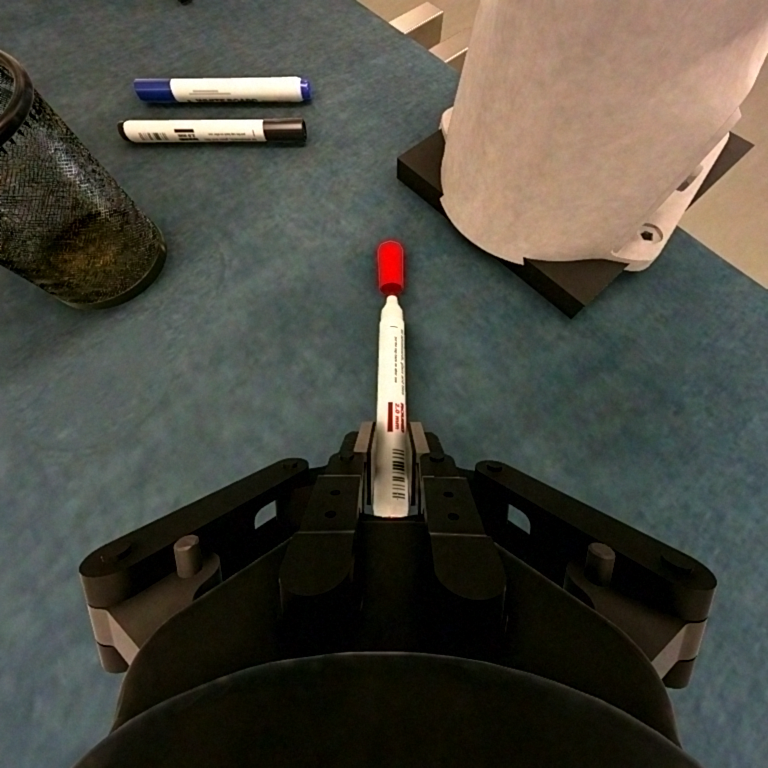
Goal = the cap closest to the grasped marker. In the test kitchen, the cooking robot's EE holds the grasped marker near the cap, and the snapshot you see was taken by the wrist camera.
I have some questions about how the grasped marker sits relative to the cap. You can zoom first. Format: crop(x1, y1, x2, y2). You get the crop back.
crop(350, 250, 450, 350)
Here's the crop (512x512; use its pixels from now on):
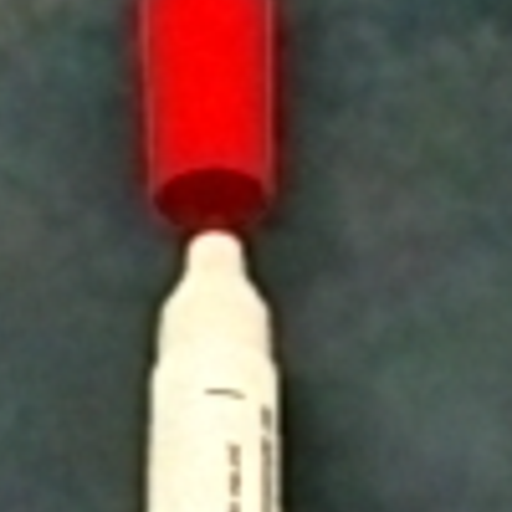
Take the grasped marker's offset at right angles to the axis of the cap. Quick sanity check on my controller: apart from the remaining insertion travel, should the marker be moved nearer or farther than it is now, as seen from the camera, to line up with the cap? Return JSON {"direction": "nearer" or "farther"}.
{"direction": "farther"}
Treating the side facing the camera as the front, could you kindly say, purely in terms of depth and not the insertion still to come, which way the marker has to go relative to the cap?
Toward the back
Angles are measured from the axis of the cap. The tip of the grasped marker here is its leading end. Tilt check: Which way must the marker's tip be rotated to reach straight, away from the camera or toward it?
The tip must be rotated 11° toward the camera.
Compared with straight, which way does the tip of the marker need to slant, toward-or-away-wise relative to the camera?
Toward the camera
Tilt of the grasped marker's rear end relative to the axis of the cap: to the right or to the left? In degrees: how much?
Left, 1°
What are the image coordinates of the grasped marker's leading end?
(215, 217)
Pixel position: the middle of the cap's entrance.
(211, 199)
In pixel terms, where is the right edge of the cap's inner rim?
(263, 197)
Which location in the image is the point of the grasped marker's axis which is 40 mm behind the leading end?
(213, 474)
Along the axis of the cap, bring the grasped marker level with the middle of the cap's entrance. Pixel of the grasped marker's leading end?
(214, 174)
